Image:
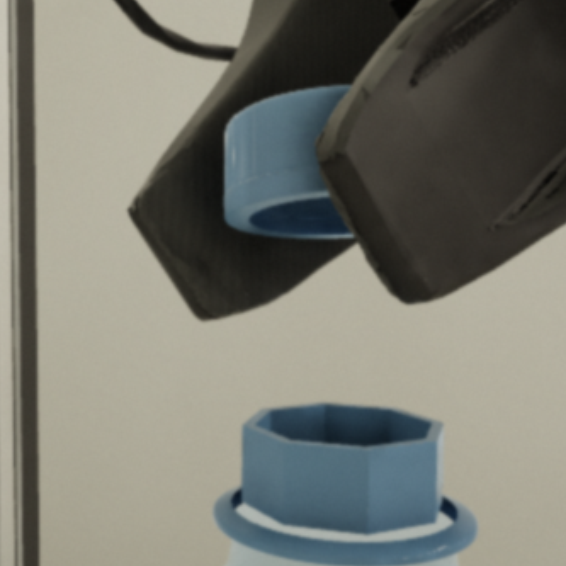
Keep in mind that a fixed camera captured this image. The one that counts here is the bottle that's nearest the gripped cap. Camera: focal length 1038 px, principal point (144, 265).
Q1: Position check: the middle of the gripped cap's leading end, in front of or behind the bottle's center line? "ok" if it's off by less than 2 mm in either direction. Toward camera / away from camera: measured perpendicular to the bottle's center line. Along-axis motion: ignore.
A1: behind
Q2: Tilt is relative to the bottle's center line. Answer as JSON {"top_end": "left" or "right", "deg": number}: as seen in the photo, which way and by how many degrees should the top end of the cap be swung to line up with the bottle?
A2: {"top_end": "right", "deg": 3}
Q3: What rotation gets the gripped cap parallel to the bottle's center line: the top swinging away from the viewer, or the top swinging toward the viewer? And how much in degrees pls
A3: toward, 14°
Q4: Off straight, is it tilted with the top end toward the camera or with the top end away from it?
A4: Top away
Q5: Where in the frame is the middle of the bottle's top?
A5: (343, 424)
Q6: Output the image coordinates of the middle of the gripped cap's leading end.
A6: (343, 216)
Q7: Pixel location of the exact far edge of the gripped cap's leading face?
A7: (345, 238)
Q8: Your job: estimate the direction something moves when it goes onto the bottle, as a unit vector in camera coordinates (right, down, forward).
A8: [0.00, 1.00, 0.08]
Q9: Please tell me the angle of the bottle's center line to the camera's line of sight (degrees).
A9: 77°
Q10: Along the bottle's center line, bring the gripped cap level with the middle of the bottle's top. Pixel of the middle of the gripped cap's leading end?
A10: (341, 410)
